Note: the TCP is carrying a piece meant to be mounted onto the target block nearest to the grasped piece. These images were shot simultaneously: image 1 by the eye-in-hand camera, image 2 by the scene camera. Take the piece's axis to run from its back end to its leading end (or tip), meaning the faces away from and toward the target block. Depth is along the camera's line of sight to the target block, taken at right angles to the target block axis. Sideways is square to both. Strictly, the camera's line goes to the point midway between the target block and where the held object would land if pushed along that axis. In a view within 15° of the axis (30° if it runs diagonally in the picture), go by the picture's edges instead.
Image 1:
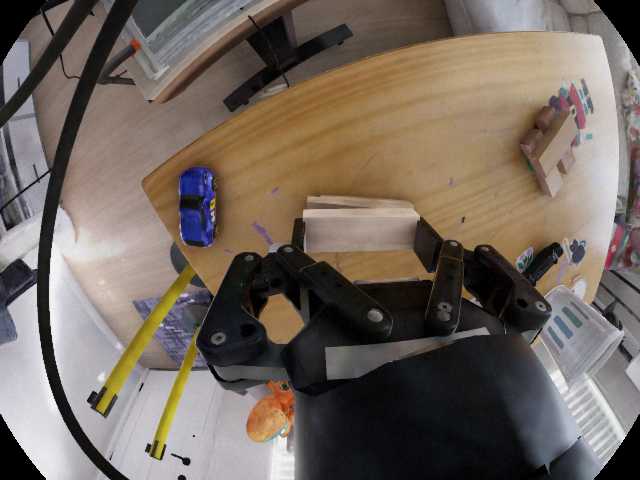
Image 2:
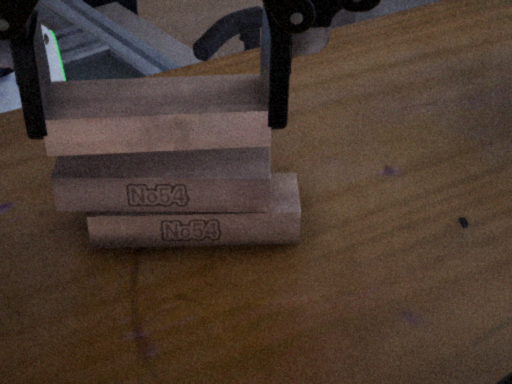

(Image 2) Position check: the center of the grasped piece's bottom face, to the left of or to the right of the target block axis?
left
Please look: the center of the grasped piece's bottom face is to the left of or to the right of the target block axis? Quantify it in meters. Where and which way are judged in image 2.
left, 0.0006 m
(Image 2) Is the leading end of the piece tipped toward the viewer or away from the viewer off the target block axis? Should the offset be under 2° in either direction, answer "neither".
neither
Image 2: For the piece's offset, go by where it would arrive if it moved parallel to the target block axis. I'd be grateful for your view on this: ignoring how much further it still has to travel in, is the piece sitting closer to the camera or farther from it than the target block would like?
farther
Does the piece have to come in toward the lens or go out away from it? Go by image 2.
in
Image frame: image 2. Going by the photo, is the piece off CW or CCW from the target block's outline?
It's off 6° CCW.
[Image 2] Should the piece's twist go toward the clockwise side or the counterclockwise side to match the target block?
clockwise
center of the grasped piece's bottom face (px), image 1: (359, 225)
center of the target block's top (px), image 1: (357, 222)
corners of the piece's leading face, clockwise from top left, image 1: (303, 209), (412, 208), (407, 239), (304, 242)
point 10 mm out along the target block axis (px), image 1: (359, 227)
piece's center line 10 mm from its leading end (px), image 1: (361, 231)
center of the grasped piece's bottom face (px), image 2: (159, 131)
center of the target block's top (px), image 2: (163, 158)
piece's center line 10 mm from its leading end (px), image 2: (157, 106)
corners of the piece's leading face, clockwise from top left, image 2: (52, 116), (263, 108), (271, 146), (46, 156)
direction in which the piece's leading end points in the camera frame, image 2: [-0.01, 0.79, 0.61]
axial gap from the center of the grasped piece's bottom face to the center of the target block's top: 0.0100 m
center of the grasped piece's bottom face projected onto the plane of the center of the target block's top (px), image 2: (161, 155)
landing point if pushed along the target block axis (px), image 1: (356, 219)
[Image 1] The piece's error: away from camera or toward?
Toward the camera.
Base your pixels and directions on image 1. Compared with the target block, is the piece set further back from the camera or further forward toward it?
Further forward
